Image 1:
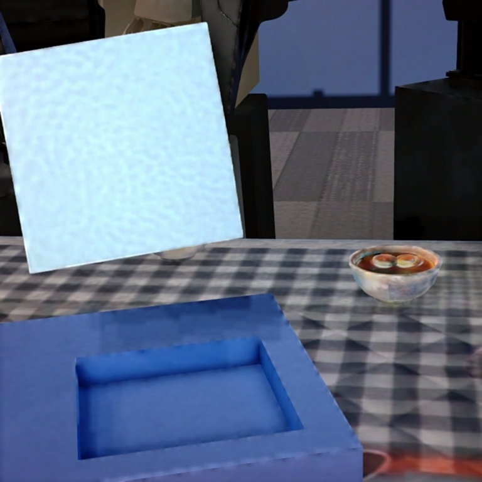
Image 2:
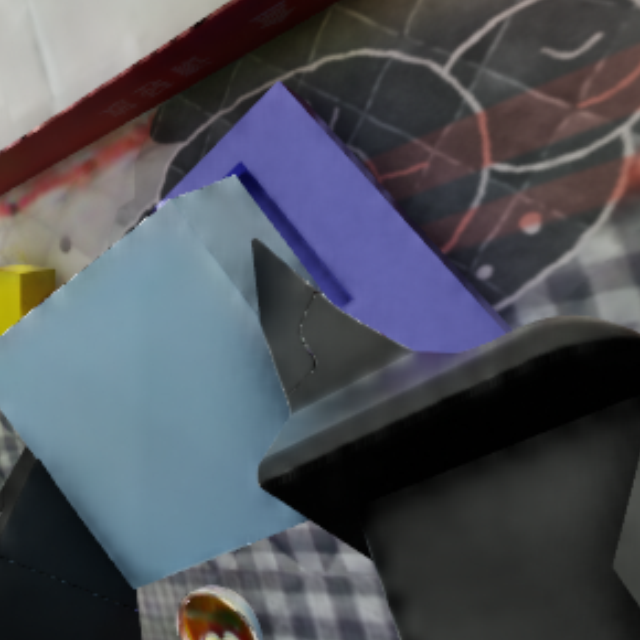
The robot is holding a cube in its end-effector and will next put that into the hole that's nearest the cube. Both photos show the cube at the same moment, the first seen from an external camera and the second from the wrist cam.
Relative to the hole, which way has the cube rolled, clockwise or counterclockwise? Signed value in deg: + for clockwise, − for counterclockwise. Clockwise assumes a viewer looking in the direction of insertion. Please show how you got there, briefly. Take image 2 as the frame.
Across its leading end, its midline runs from (155, 235) to (276, 397)
Matched to the hole, that would run from (149, 240) to (284, 392)
So it's rolled about 5° clockwise
Final answer: 5
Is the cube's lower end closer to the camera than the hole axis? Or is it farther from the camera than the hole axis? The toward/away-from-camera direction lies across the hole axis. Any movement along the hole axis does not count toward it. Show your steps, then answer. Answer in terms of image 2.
Image 2: leading end at (216, 316), hole at (230, 279)
Image 1: leading end at (142, 248), hole at (179, 390)
Let g be the gap along the axis, d the offset away from image 2's camera, and s the offset downward in image 2
s ≈ 10.5 mm
In image 2 it looks 6.9 mm out along the axis: 0.42 g + 0.91 d - 0.06 s = 6.9
In image 1 it looks 43.9 mm out along the axis: 0.88 g - 0.13 d + 0.45 s = 43.9
Solving: g = 42.8 mm, d = -11.5 mm
Final answer: closer
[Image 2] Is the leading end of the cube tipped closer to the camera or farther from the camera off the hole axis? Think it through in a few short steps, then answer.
Leading end at (216, 316)
50 mm back along its center line: (164, 396)
If it were straight, that would be at (114, 353)
The difference has a component of 30.7 px closer to the camera
At about 3.77 px/mm, that's 30.7 / 3.77 = 8.1 mm
Its tail end leans asin(8.1 / 50) = 9° that way, so its leading end points farther from the camera
Final answer: farther
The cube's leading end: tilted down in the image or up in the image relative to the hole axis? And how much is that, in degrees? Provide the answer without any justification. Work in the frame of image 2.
up, 13°
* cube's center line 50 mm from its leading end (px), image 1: (113, 85)
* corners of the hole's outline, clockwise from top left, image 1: (75, 357), (259, 335), (305, 429), (77, 460)
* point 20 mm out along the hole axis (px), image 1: (175, 331)
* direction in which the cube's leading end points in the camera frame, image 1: [0.16, 0.98, 0.07]
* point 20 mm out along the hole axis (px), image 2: (207, 284)
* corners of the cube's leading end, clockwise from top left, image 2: (88, 287), (234, 173), (366, 349), (200, 437)
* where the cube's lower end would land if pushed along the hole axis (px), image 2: (266, 297)
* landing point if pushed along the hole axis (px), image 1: (152, 373)
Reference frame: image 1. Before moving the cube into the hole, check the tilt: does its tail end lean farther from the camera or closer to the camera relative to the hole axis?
farther
